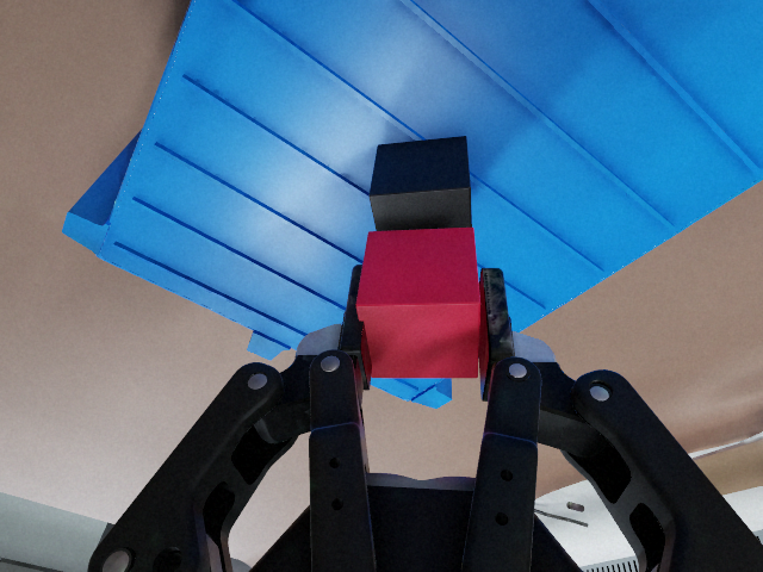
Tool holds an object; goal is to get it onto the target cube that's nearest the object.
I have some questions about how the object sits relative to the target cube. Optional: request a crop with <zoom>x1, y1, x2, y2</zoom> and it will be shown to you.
<zoom>260, 130, 540, 410</zoom>
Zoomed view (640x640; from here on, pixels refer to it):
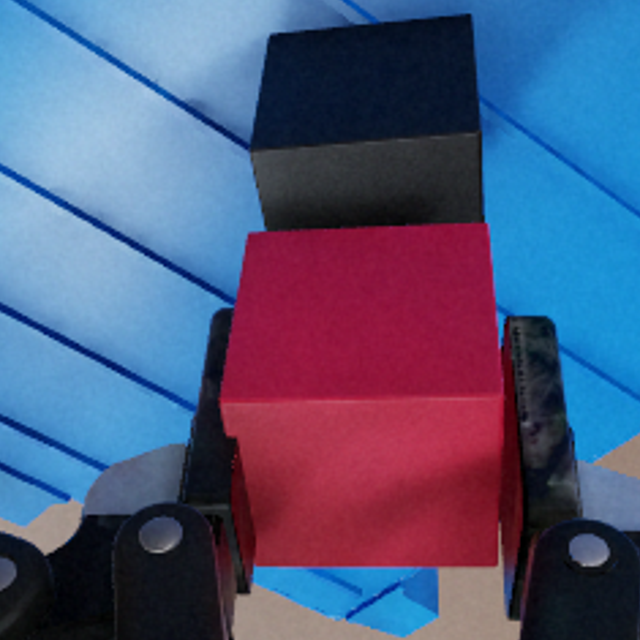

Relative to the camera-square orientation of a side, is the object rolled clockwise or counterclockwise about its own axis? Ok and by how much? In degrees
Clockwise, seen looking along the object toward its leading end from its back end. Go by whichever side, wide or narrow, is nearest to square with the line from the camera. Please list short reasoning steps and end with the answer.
Across its leading end, its midline runs from (261, 319) to (487, 312)
Square to the camera, that would run from (260, 313) to (486, 319)
So it's rolled about 5° counterclockwise
Answer: 5° counterclockwise

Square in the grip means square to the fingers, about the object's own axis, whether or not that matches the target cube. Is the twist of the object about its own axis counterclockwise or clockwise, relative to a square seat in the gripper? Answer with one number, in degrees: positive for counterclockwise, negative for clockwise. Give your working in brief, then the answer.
Across its leading end, its midline runs from (261, 319) to (487, 312)
Square in the fingers, that would run from (261, 317) to (487, 315)
So it's rolled about 1° counterclockwise
Answer: 1

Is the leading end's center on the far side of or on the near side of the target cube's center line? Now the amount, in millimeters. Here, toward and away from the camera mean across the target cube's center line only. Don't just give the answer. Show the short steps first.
Leading end at (372, 316), target cube at (373, 231)
Gap along the axis ≈ 13.5 mm
Pushed straight on, it lands at (374, 260)
Its miss has a component of 28.3 px to the far side
Scale that way ≈ 4.74 px/mm
Offset = 28.3 / 4.74 = 6.0 mm
Answer: 6.0 mm to the far side
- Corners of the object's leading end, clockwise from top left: (246, 230), (488, 220), (485, 393), (274, 397)
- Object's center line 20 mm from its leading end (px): (369, 408)
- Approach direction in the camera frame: [0.08, -0.71, 0.70]
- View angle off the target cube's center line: 39°
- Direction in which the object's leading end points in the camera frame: [0.08, -0.69, 0.72]
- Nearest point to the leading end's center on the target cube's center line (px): (371, 287)
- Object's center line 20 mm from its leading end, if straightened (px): (369, 412)
